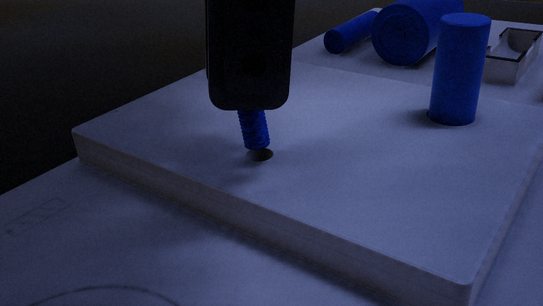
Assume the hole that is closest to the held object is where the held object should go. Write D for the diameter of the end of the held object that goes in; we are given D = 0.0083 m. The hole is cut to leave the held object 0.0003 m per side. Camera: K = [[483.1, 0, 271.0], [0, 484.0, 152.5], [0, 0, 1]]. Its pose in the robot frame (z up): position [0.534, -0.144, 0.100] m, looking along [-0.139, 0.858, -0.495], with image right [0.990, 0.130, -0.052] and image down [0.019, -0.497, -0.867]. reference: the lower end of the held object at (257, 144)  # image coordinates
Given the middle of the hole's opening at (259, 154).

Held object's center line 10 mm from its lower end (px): (251, 116)
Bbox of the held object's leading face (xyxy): [244, 138, 270, 151]
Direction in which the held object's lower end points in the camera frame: [0.16, 0.85, 0.50]
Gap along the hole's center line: 5.6 mm
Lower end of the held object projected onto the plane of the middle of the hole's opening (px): (258, 159)
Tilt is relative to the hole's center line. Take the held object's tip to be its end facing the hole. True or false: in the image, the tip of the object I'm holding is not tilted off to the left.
True
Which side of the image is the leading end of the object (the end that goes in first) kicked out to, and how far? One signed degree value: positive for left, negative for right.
-6°
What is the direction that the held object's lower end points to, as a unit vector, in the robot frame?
[0.11, 0.03, -0.99]
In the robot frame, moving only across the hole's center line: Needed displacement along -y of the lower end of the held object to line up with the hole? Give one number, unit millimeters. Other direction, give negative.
-3.6
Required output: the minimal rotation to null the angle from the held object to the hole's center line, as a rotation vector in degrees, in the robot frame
[-1, 6, 0]
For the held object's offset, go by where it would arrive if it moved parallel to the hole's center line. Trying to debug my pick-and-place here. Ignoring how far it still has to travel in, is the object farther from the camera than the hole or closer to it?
Closer
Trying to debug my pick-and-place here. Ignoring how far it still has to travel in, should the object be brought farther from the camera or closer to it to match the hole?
Farther
